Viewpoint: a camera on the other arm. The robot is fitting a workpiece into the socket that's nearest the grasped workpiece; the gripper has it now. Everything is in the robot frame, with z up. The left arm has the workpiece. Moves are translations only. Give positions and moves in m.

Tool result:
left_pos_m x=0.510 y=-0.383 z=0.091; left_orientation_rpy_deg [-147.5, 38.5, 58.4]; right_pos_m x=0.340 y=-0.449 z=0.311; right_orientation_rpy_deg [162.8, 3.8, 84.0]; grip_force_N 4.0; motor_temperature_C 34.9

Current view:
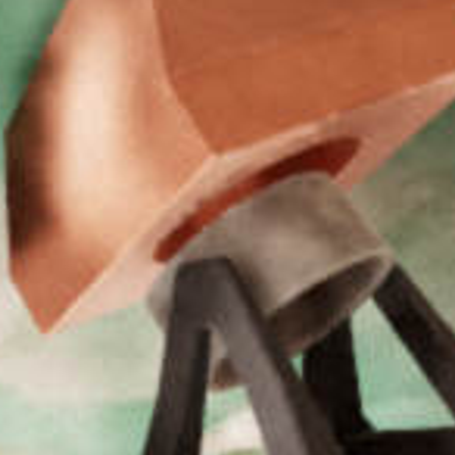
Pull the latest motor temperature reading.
34.9 C
